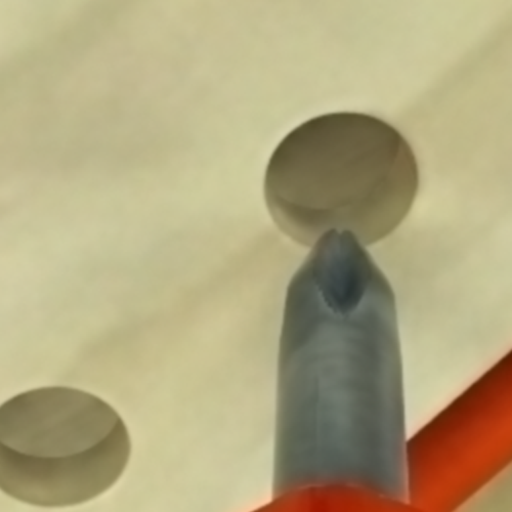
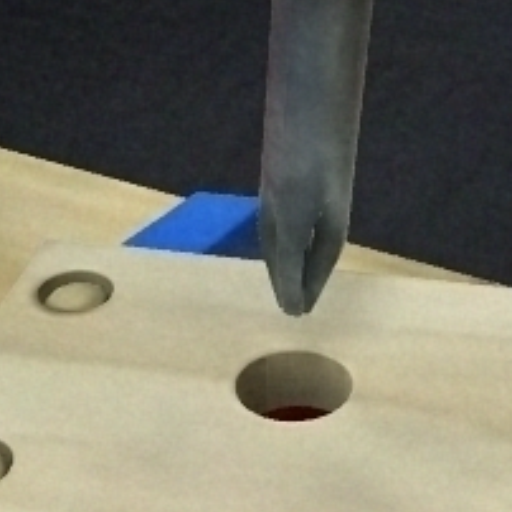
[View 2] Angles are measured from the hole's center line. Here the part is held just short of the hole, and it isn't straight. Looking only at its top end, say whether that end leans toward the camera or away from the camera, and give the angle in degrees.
Toward the camera, 7.6°
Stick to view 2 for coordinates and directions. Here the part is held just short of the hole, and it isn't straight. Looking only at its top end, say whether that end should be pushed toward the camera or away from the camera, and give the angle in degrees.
Away from the camera, 7.6°
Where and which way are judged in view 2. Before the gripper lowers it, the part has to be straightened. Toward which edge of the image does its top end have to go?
Left
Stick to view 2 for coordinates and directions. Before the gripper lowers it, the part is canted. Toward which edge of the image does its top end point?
Right
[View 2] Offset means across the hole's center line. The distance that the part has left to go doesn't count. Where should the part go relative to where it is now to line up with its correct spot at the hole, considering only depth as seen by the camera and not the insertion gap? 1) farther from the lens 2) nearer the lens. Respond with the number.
1
